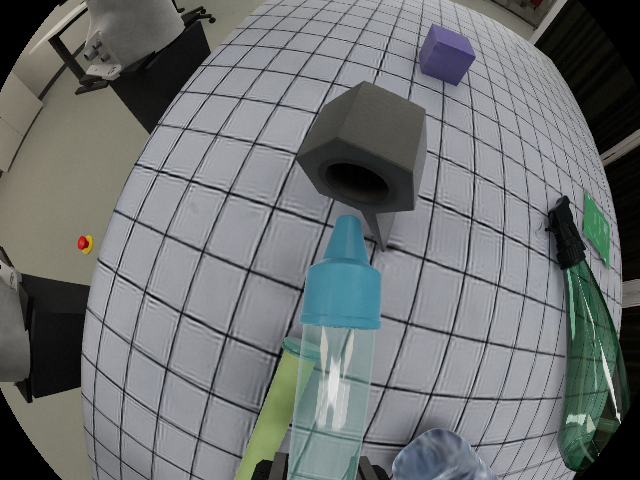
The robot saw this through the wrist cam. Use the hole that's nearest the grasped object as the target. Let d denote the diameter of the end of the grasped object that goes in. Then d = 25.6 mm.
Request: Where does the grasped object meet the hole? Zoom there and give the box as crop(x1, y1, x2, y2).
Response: crop(200, 130, 530, 460)
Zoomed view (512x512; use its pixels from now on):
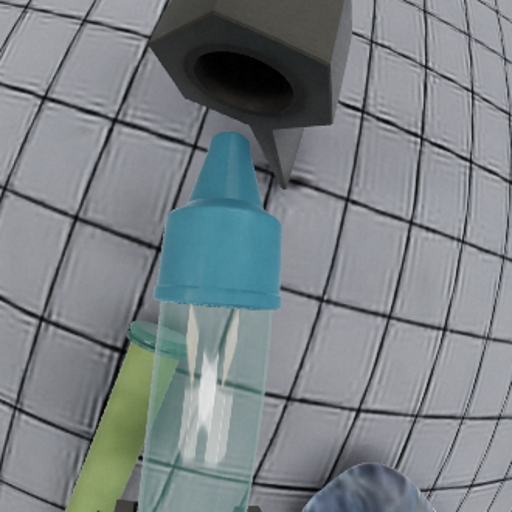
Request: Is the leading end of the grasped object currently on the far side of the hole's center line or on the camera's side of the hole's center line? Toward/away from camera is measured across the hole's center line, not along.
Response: far side
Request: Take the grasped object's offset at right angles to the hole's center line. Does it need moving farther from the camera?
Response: No.
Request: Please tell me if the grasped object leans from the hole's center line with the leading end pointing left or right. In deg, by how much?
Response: left, 15°
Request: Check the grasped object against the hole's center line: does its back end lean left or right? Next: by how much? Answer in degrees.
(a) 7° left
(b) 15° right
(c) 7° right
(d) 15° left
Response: b
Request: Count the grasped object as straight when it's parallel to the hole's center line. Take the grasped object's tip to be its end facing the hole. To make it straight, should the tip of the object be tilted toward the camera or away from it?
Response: The tip should be tilted 7° toward the camera.
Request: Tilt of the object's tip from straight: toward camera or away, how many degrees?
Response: Away, 7°
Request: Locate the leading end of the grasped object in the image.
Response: (230, 139)
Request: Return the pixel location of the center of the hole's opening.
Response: (242, 84)
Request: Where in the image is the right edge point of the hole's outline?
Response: (291, 103)
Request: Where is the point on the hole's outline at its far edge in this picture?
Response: (235, 105)
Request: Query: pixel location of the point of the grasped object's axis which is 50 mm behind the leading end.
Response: (215, 314)
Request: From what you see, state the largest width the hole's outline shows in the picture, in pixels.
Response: 105 px
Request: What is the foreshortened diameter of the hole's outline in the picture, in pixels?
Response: 51 px
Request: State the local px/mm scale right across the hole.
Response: 3.8
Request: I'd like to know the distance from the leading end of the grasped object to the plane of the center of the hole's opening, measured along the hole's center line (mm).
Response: 9.0 mm
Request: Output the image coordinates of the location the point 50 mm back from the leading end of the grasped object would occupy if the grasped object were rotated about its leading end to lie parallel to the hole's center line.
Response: (167, 302)
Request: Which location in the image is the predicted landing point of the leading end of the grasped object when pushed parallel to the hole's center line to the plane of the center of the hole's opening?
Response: (239, 113)
